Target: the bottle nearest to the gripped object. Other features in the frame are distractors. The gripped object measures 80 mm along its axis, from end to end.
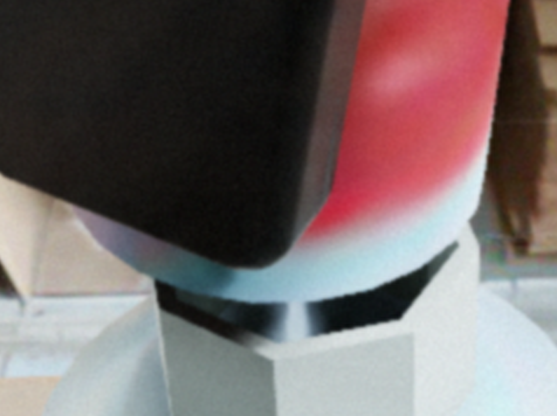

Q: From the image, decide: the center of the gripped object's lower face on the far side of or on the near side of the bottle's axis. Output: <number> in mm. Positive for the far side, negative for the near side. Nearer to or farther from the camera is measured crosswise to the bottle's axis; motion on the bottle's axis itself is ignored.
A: +1

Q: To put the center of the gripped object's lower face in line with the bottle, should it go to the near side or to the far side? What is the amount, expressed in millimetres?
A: near side, 1 mm

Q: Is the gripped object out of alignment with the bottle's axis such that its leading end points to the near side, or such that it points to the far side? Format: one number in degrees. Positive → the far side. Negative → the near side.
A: -2.0

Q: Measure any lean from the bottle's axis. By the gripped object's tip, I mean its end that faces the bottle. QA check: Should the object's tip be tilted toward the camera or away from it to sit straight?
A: The tip should be tilted 2.0° away from the camera.

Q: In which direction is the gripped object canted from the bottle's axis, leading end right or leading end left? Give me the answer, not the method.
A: left

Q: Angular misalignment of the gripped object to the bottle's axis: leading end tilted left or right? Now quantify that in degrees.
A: left, 6.1°

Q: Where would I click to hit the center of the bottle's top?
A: (308, 230)

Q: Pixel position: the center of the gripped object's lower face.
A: (278, 158)

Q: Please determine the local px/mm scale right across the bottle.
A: 13.3

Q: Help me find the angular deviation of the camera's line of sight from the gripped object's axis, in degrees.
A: 52.4°

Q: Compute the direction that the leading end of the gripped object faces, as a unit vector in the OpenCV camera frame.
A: [-0.11, 0.85, 0.51]

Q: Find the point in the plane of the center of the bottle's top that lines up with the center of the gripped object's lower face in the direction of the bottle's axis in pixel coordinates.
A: (283, 223)

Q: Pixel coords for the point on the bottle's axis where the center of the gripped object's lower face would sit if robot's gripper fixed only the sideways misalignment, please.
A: (304, 165)
